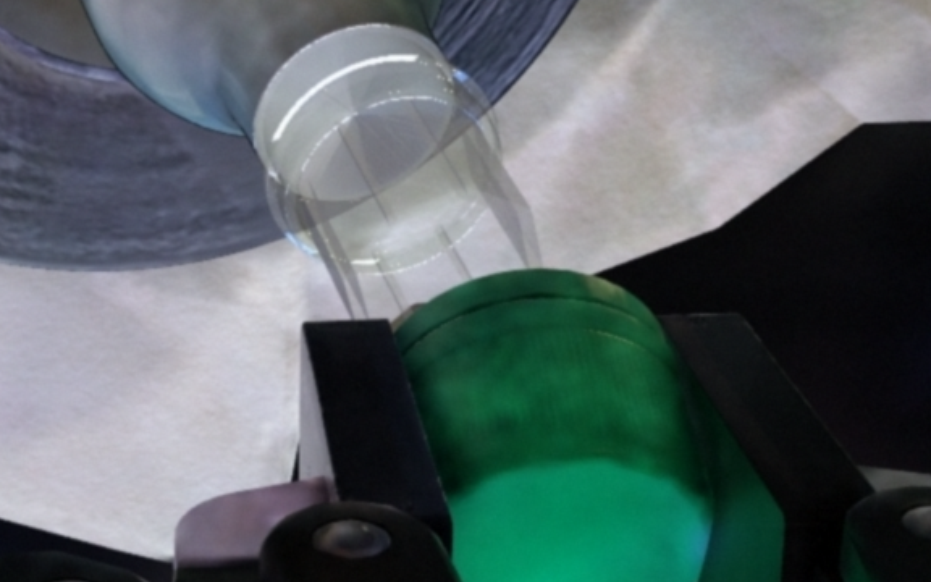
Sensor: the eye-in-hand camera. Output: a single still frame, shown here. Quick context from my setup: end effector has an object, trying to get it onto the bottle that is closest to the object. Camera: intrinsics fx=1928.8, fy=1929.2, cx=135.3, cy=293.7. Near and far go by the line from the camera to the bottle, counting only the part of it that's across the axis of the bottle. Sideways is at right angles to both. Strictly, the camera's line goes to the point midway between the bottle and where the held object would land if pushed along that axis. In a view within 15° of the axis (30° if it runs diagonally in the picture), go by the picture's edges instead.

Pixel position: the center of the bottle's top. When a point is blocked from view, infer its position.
[444, 275]
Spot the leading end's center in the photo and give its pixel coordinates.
[519, 376]
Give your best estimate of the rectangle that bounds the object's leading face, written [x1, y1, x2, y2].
[372, 266, 667, 476]
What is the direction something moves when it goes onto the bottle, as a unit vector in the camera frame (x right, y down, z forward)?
[-0.21, -0.61, 0.77]
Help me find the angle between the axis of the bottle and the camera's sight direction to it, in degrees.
43.1
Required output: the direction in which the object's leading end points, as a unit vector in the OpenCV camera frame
[-0.01, -0.67, 0.74]
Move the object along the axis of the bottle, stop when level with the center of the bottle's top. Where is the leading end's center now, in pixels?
[425, 213]
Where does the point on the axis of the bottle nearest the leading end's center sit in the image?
[537, 440]
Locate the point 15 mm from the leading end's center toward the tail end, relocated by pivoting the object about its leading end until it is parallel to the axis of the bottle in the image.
[587, 495]
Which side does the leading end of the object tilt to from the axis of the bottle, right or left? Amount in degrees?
12.3° right
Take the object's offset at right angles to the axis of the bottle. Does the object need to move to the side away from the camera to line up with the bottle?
Yes
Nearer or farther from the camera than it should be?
nearer
